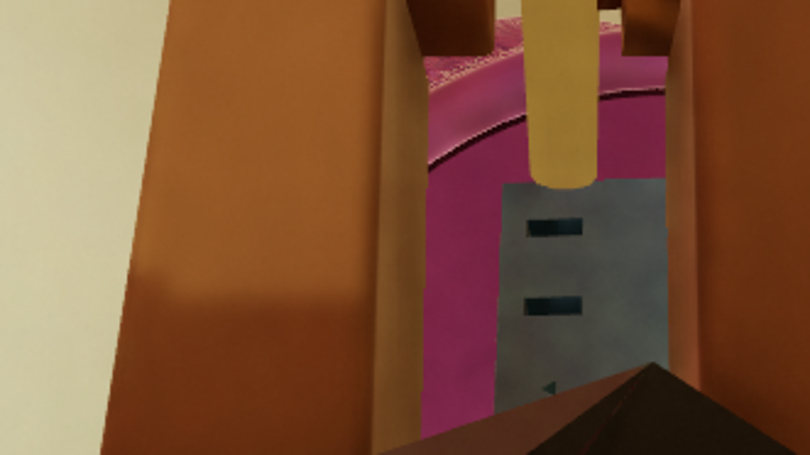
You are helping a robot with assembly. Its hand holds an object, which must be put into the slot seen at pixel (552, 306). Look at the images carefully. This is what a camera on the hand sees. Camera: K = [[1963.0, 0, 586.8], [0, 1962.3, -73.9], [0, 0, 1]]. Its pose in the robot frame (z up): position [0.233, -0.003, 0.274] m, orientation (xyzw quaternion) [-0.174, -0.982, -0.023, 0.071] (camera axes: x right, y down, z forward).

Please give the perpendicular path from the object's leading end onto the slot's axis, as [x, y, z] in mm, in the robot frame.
[2.2, -10.3, -8.0]

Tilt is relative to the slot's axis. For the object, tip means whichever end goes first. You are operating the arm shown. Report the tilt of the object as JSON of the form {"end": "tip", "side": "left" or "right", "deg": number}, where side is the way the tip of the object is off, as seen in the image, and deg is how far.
{"end": "tip", "side": "left", "deg": 5}

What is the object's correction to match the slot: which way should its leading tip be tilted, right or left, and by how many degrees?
Right, 5 degrees

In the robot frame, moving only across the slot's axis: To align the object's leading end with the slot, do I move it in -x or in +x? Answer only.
+x

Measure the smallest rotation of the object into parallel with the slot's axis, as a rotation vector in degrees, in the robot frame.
[5, 3, 2]

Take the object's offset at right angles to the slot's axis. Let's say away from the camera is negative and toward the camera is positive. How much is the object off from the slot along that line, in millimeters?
+13 mm

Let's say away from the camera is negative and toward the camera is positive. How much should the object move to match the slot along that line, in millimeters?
-13 mm

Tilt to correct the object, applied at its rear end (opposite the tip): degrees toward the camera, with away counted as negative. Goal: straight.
-4°
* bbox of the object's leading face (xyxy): [535, 174, 592, 189]
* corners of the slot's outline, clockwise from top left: [524, 297], [581, 296], [581, 314], [523, 315]
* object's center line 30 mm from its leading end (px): [560, 18]
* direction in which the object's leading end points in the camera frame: [0.00, 0.52, 0.86]
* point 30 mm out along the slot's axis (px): [521, 186]

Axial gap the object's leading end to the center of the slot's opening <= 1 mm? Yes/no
no
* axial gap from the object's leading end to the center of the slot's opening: 53 mm
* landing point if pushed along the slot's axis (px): [612, 401]
